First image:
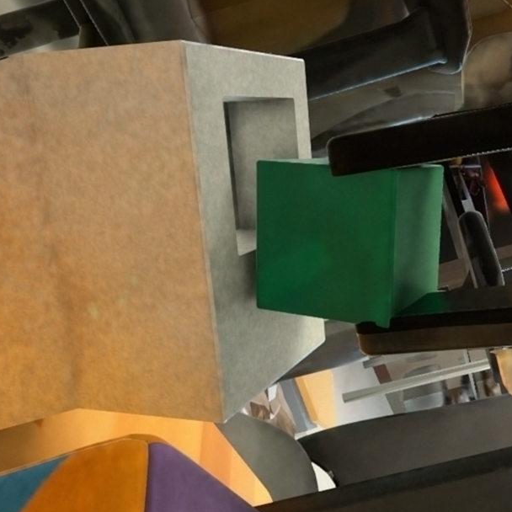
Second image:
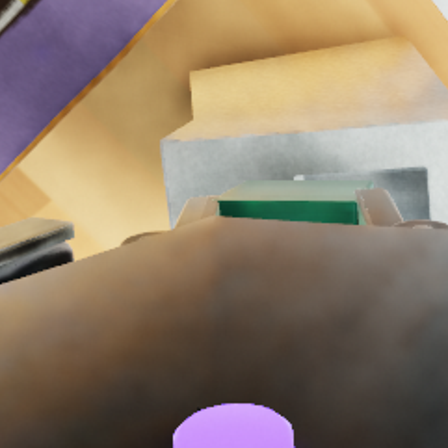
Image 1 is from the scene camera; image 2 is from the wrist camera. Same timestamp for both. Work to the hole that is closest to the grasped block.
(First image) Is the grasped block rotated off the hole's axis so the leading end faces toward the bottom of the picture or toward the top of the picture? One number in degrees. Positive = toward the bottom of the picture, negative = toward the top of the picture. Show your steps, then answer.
Leading end at [292, 227]
20 mm back along its center line: [377, 236]
If it were straight, that would be at [379, 228]
The difference has a component of 7.4 px toward the bottom of the picture
At about 4.82 px/mm, that's 7.4 / 4.82 = 1.5 mm
Its rear end leans asin(1.5 / 20) = 4° that way, so its leading end points toward the top of the picture
Answer: -4

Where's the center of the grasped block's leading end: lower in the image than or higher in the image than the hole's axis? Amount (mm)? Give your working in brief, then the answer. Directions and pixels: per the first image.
Leading end at [292, 227], hole at [268, 170]
Gap along the axis ≈ 4.7 mm
Pushed straight in, it lands at [272, 227]
Its miss has a component of 56.9 px toward the bottom of the picture
Scale that way ≈ 4.63 px/mm
Offset = 56.9 / 4.63 = 12.3 mm
Answer: 12.3 mm lower

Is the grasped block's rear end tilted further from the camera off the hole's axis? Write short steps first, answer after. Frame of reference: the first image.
Leading end at [292, 227]
20 mm back along its center line: [377, 236]
If it were straight, that would be at [379, 228]
The difference has a component of 1.8 px nearer to the camera
At about 1.62 px/mm, that's 1.8 / 1.62 = 1.1 mm
Its rear end leans asin(1.1 / 20) = 3° that way, so its leading end points further from the camera
Answer: No

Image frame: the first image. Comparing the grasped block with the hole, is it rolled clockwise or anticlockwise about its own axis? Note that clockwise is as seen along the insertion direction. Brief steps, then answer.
Across its leading end, its midline runs from [291, 294] to [293, 158]
Matched to the hole, that would run from [293, 293] to [290, 158]
So it's rolled about 3° clockwise
Answer: Clockwise

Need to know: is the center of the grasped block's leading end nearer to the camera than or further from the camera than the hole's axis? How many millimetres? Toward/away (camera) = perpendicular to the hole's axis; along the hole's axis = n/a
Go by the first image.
1.2 mm further

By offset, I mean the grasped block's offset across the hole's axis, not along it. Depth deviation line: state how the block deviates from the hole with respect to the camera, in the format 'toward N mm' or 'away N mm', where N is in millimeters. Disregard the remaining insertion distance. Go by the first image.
away 1.2 mm
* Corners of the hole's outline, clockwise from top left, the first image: [222, 95], [294, 97], [304, 229], [238, 256]
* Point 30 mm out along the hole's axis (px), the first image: [401, 167]
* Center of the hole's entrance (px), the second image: [365, 234]
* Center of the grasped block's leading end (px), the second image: [310, 242]
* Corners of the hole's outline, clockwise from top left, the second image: [293, 175], [427, 166], [435, 291], [305, 299]
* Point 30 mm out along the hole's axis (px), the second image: [358, 274]
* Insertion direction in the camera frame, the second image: [0.10, -0.13, 0.99]
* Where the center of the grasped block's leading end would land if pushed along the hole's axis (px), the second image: [312, 236]
